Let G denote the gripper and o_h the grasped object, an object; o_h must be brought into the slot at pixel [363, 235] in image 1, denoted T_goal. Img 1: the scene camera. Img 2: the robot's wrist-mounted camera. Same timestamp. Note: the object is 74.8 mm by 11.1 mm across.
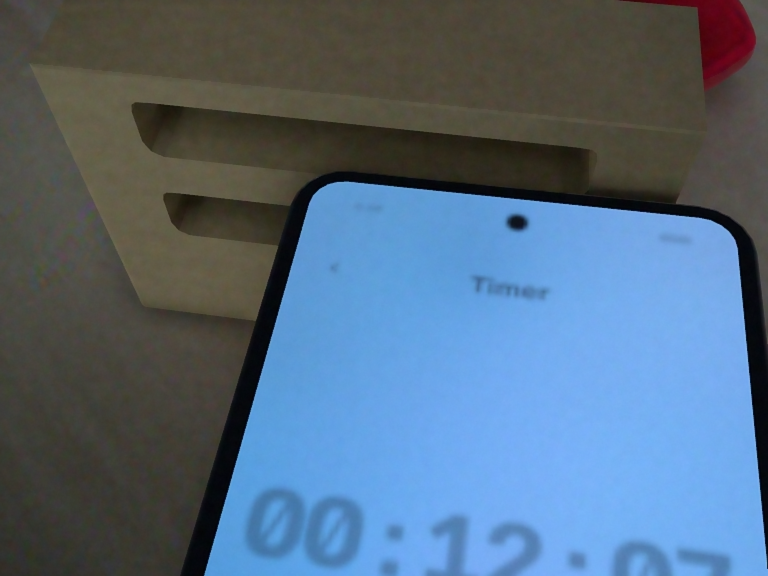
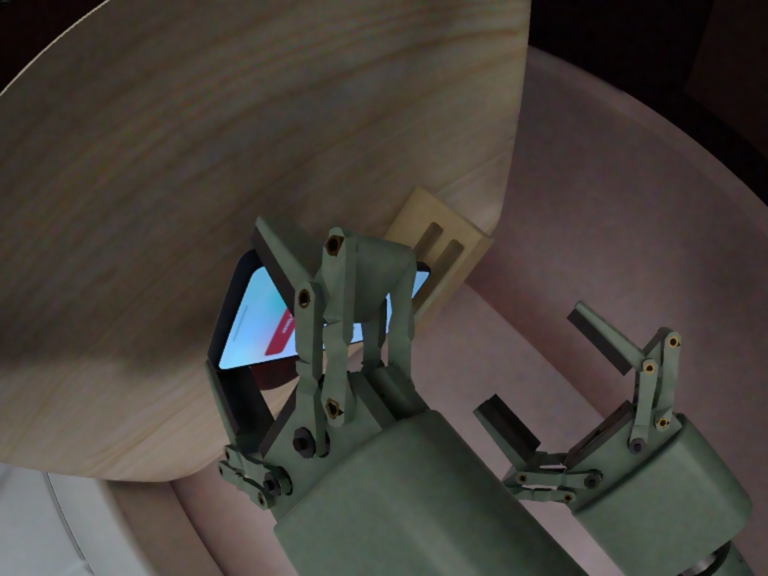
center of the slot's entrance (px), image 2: [412, 262]
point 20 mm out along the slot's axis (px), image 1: [345, 325]
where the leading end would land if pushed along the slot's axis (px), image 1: [518, 197]
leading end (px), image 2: [405, 300]
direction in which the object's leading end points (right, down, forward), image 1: [0.16, -0.81, 0.56]
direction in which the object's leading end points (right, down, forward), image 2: [0.57, -0.02, 0.82]

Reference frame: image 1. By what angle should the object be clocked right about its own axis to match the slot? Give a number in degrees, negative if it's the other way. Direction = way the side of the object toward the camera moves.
1

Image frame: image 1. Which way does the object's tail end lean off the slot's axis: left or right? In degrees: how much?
1 deg left

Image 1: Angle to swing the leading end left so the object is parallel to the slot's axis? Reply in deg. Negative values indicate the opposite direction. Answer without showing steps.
1

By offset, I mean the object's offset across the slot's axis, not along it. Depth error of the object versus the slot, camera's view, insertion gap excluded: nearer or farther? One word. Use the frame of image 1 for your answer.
nearer
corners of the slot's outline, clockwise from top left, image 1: [160, 191], [574, 238], [561, 279], [175, 233]
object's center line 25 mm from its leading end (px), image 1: [505, 327]
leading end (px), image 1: [517, 203]
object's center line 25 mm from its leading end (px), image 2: [388, 302]
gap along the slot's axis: 1.4 mm

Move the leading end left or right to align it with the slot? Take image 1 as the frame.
left

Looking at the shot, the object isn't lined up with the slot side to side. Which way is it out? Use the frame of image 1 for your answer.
Right
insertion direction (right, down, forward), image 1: [0.15, -0.83, 0.54]
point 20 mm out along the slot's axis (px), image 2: [398, 261]

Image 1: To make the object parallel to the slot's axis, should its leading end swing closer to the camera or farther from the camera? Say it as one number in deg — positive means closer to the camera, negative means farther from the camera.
1
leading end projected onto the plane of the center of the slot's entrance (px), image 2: [406, 300]

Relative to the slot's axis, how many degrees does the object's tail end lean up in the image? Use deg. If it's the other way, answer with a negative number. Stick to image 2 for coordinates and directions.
0

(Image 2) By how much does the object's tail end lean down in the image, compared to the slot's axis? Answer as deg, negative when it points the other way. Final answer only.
0

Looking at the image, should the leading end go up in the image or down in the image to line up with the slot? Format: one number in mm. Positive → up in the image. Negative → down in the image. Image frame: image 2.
31.3

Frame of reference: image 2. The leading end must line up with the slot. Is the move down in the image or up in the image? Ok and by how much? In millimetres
31.3 mm up
